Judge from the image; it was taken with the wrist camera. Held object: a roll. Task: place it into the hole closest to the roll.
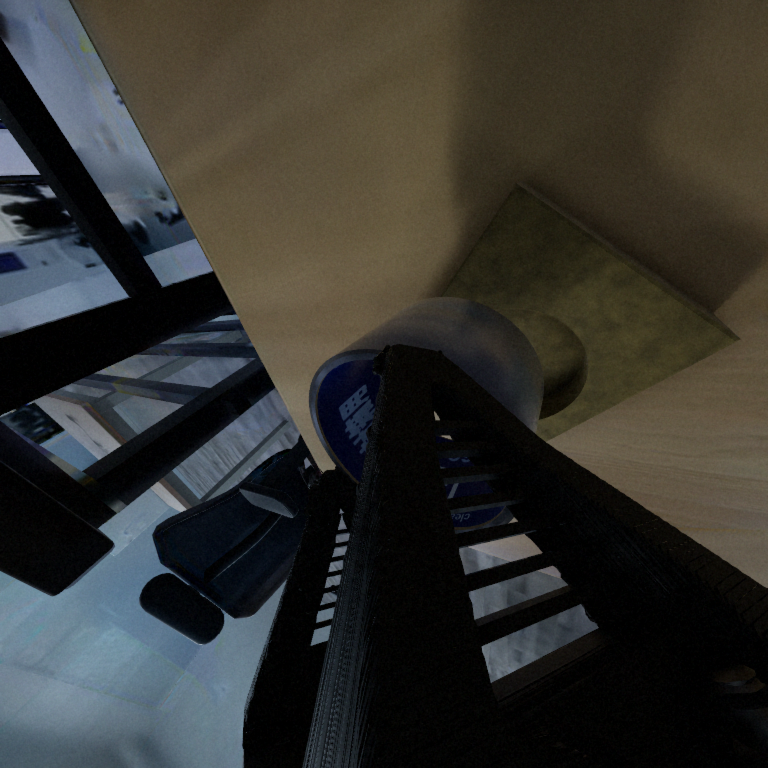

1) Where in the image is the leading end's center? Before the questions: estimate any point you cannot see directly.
(447, 381)
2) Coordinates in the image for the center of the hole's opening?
(506, 371)
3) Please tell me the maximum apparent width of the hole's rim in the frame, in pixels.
147 px
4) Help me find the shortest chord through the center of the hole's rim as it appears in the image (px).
114 px
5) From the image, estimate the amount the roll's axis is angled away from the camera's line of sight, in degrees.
37 degrees
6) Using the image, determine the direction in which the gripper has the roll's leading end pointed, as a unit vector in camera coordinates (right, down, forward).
[0.51, -0.51, 0.70]
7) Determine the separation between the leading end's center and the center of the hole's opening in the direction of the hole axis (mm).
51.3 mm
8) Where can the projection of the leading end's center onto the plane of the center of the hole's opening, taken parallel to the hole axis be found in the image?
(469, 336)
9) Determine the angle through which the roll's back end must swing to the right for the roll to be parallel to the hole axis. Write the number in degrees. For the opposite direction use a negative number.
5
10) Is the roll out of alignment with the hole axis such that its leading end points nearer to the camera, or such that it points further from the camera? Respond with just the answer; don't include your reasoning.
Further
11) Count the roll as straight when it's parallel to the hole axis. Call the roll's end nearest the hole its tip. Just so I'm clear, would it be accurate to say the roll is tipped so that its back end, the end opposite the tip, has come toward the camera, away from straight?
Yes
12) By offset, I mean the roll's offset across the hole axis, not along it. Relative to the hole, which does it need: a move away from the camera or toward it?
away
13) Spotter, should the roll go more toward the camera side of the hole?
No
